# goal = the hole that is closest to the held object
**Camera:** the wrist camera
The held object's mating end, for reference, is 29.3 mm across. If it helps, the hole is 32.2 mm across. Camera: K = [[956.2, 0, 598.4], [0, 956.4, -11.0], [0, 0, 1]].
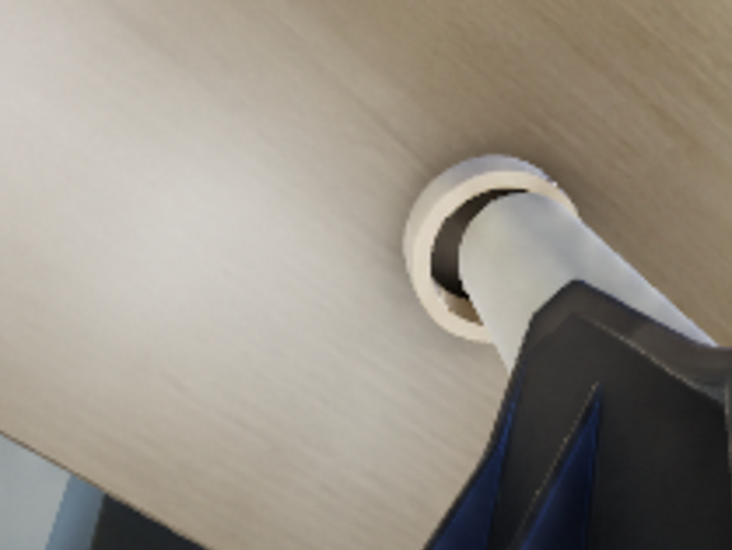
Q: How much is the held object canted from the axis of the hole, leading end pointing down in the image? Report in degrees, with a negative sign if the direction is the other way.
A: +2
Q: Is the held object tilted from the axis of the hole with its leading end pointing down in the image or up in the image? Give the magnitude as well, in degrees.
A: 2° down
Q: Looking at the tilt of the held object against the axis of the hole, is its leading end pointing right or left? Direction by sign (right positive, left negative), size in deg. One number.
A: +1
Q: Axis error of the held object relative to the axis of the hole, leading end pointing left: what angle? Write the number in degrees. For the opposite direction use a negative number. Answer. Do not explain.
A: -1
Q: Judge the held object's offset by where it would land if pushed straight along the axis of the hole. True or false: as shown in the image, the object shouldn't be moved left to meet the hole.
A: False
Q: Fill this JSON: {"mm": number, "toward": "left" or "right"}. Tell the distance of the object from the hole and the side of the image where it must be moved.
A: {"mm": 4.4, "toward": "left"}
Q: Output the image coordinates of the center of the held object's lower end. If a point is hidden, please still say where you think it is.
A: (521, 254)
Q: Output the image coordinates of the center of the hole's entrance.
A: (501, 257)
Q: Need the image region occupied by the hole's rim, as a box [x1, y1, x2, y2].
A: [430, 188, 569, 325]
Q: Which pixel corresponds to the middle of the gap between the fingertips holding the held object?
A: (629, 337)
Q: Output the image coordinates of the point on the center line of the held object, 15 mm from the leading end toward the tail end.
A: (537, 275)
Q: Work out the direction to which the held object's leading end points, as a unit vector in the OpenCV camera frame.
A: [-0.31, -0.04, 0.95]
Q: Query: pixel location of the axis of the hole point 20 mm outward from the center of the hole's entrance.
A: (523, 290)
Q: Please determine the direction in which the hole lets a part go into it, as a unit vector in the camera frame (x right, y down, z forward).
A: [-0.32, -0.09, 0.94]
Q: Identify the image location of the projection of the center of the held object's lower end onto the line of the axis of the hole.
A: (502, 258)
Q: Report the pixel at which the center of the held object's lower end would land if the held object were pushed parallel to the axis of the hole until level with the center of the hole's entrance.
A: (519, 252)
